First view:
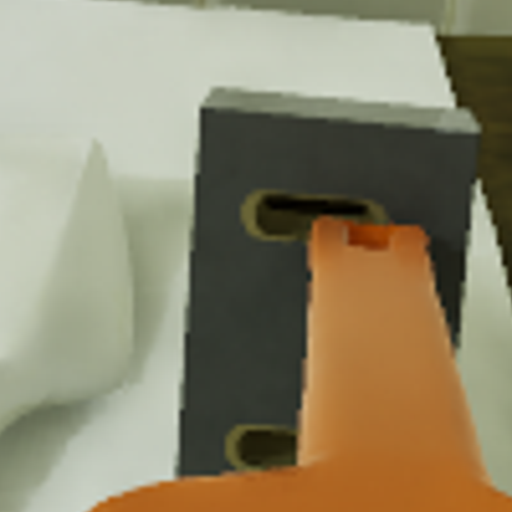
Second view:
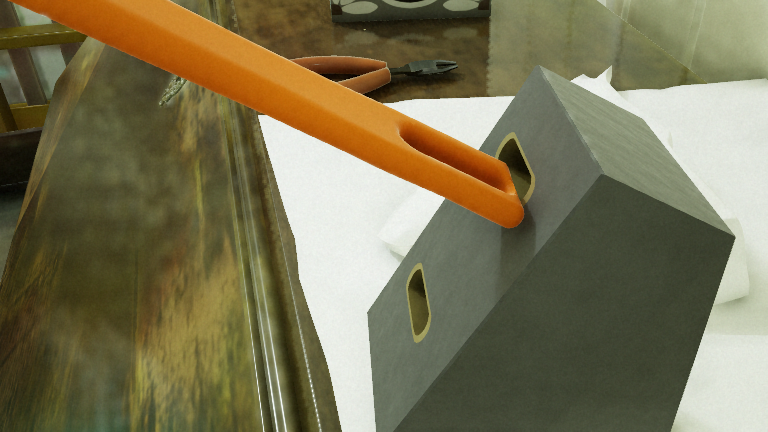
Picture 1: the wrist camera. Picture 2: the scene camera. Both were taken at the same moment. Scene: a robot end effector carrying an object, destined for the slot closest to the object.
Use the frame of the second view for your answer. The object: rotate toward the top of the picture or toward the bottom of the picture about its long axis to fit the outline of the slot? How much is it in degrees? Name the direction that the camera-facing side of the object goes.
up, 0.9 deg
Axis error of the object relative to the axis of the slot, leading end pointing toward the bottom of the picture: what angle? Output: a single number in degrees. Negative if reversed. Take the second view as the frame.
0.7
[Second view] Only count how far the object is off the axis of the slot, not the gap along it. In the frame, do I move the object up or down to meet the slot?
up
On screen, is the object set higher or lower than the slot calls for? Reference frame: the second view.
lower
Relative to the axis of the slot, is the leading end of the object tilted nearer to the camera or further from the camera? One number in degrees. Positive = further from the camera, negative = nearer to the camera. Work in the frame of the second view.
0.3
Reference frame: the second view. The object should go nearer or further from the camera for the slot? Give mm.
Further, 8.9 mm.
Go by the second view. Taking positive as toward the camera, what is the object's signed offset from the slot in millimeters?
+8.9 mm
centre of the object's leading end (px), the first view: (369, 236)
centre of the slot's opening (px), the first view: (314, 219)
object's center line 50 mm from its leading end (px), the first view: (372, 288)
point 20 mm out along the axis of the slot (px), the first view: (312, 238)
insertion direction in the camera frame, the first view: [-0.03, -0.25, 0.97]
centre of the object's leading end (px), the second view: (513, 198)
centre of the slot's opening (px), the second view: (513, 169)
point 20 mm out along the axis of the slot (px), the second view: (443, 138)
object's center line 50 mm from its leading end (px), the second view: (317, 110)
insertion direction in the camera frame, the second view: [0.88, 0.35, 0.32]
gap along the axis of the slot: 1.6 mm
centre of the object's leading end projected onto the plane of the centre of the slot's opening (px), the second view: (518, 201)
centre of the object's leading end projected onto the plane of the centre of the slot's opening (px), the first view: (369, 235)
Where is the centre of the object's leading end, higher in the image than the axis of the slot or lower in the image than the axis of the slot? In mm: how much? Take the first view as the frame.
lower, 3.1 mm
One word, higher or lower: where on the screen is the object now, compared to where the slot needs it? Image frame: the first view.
lower
